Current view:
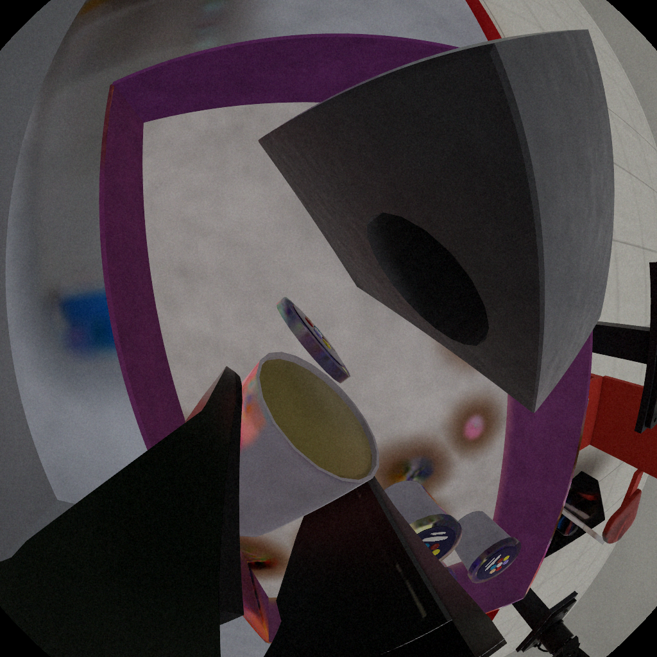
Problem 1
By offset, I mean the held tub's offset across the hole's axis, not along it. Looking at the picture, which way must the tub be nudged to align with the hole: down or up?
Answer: Up
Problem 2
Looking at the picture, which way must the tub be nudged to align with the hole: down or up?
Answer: Up
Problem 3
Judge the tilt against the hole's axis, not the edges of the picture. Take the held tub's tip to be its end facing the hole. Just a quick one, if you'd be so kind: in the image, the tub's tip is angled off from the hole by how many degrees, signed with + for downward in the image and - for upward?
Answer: -2.3°
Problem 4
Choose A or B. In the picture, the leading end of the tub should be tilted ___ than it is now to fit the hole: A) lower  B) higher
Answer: A
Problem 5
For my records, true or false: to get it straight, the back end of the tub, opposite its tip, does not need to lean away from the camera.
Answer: True
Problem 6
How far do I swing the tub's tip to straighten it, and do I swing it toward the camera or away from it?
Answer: 17.5°, away from the camera
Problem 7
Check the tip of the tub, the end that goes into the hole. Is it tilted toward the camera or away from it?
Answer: Toward the camera
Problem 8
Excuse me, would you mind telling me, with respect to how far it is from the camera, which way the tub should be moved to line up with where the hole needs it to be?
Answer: Farther from the camera
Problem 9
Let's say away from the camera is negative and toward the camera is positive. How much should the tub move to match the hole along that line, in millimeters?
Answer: -4 mm
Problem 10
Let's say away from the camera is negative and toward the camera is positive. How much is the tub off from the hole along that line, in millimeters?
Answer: +4 mm
